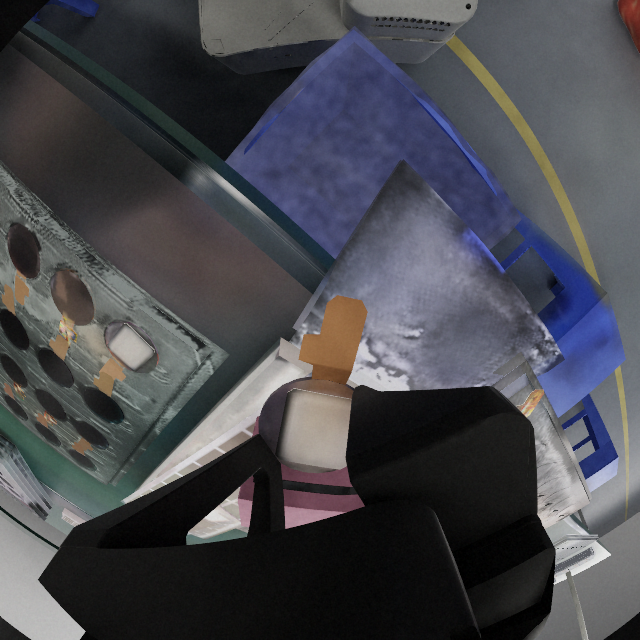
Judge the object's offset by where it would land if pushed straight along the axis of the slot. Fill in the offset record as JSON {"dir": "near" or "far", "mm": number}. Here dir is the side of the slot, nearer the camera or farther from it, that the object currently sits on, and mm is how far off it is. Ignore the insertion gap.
{"dir": "near", "mm": 6.8}

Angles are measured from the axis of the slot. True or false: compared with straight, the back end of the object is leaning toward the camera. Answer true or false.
false

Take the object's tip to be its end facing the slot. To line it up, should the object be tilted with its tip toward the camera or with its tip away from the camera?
Tilt it 15° with its tip away from the camera.

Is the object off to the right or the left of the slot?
It's off to the left.

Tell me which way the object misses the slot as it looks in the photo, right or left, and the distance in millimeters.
Left, 1.5 millimeters

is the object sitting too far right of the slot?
no
